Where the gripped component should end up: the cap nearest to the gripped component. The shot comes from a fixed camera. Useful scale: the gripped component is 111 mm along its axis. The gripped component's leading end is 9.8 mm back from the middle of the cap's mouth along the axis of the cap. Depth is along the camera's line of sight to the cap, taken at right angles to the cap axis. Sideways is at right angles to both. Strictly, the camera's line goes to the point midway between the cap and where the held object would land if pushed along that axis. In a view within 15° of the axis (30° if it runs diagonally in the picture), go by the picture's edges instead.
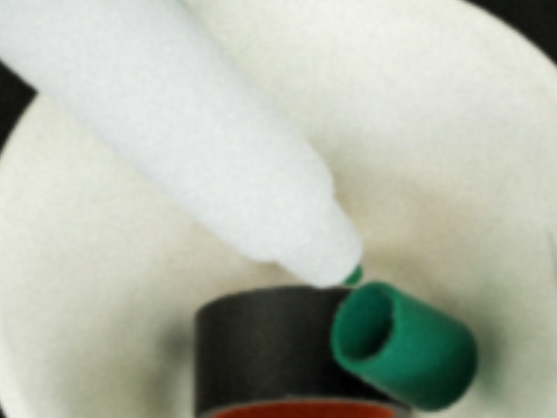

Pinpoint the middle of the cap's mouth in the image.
(363, 324)
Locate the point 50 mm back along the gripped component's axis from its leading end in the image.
(142, 74)
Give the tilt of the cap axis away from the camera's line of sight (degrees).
47°
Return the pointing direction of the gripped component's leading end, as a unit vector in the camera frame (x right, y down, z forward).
[0.52, 0.40, 0.75]
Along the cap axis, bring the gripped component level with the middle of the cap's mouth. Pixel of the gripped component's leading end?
(391, 301)
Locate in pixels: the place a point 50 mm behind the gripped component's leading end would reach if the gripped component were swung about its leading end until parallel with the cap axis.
(90, 108)
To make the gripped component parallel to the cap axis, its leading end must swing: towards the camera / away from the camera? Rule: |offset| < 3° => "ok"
Towards
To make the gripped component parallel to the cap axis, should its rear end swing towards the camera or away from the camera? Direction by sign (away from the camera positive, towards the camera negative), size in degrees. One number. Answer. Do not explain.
+8
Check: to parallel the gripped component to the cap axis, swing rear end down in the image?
Yes
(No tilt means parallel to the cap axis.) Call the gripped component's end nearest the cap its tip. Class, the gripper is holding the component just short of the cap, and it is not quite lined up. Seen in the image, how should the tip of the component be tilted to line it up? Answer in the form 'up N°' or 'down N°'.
up 7°
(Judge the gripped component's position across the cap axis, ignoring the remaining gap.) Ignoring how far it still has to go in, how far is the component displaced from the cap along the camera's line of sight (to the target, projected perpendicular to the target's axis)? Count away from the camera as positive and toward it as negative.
-2.7 mm
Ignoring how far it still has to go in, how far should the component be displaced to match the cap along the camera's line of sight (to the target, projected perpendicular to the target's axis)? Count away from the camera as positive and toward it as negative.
+2.7 mm
